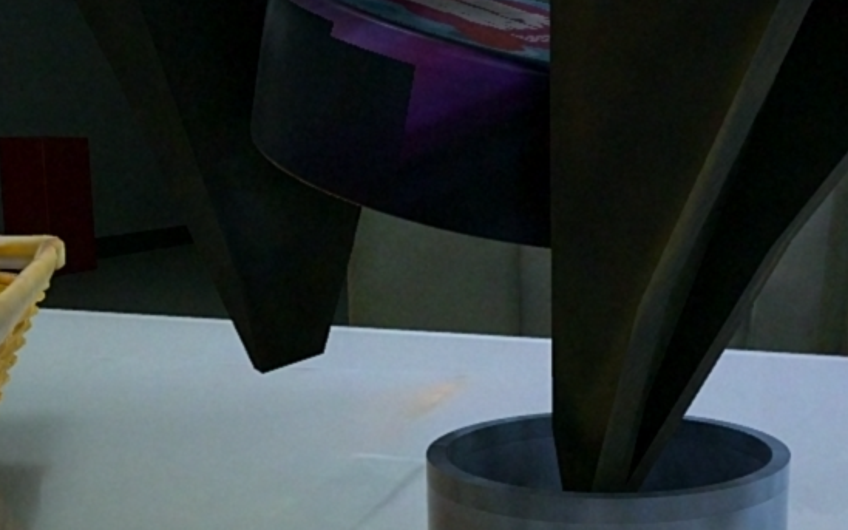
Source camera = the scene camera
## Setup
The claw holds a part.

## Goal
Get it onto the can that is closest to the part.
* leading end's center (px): (482, 174)
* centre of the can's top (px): (610, 449)
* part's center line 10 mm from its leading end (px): (498, 86)
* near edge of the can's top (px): (620, 499)
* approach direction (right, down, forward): [-0.03, 0.98, 0.21]
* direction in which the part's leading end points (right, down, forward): [-0.25, 0.90, 0.36]
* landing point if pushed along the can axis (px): (484, 428)
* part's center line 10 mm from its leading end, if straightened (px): (481, 82)

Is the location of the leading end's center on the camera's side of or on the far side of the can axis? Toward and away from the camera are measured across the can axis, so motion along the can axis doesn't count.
far side

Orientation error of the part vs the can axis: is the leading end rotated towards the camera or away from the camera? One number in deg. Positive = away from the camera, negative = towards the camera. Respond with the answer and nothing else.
11

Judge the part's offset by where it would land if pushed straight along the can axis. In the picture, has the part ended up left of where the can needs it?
Yes

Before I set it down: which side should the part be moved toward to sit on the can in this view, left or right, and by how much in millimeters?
Right, 14.1 millimeters
